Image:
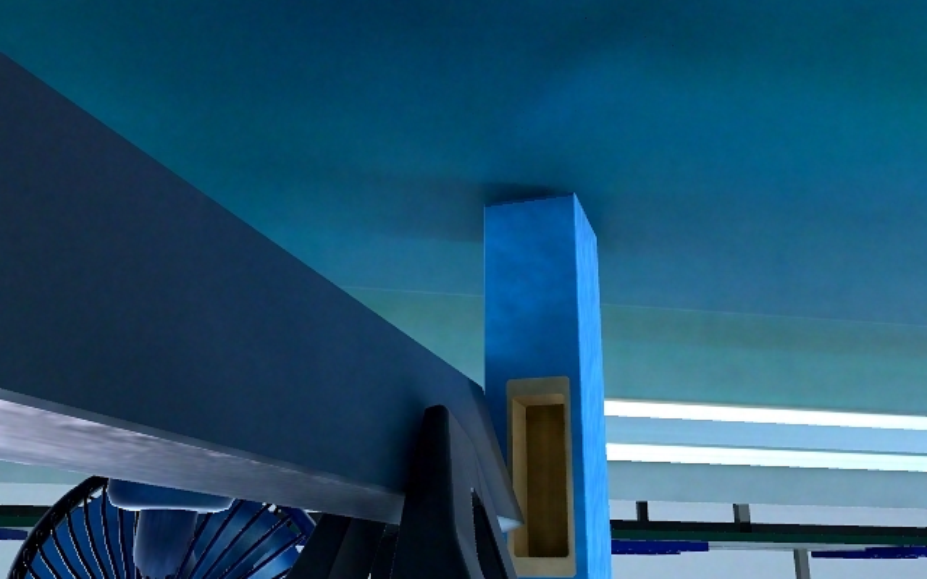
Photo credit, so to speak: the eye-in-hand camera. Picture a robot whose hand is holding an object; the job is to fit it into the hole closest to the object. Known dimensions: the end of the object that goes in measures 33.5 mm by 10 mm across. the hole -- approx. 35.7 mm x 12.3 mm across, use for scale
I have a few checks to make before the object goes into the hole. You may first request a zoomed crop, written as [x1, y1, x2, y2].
[100, 19, 660, 579]
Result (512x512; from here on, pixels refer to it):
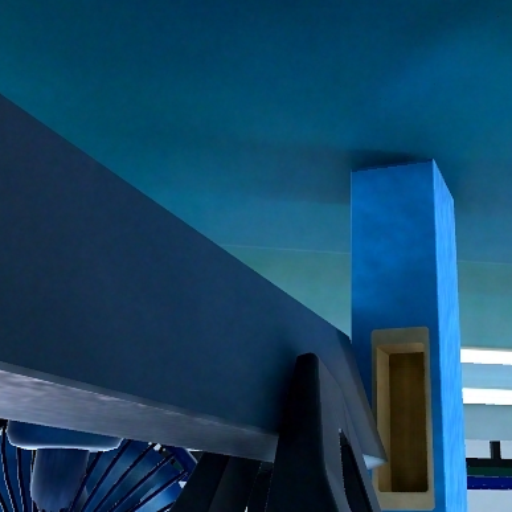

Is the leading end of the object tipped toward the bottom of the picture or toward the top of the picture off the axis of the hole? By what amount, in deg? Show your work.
Leading end at (350, 403)
50 mm back along its center line: (270, 368)
If it were straight, that would be at (271, 371)
The difference has a component of 3.2 px toward the top of the picture
At about 5.32 px/mm, that's 3.2 / 5.32 = 0.6 mm
Its rear end leans asin(0.6 / 50) = 1° that way, so its leading end points toward the bottom of the picture
So: 1° down

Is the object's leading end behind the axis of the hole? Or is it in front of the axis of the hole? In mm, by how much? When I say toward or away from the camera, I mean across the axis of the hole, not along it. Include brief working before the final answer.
Leading end at (350, 403), hole at (401, 415)
Gap along the axis ≈ 1.1 mm
Pushed straight in, it lands at (351, 404)
Its miss has a component of 50.6 px away from the viewer
Scale that way ≈ 3.88 px/mm
Offset = 50.6 / 3.88 = 13.0 mm
So: 13.0 mm behind

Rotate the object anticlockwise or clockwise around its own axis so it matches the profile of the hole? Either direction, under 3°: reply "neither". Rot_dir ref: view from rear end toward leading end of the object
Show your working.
Across its leading end, its midline runs from (331, 342) to (370, 469)
Matched to the hole, that would run from (350, 337) to (349, 473)
So it's rolled about 18° anticlockwise
So: Clockwise

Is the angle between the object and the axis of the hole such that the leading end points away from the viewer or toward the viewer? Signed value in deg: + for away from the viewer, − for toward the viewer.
-1

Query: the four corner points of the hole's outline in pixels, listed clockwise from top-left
(376, 345), (423, 342), (428, 492), (378, 492)

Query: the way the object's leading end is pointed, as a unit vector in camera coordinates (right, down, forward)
[0.33, 0.32, 0.89]

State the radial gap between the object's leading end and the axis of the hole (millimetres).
13.2
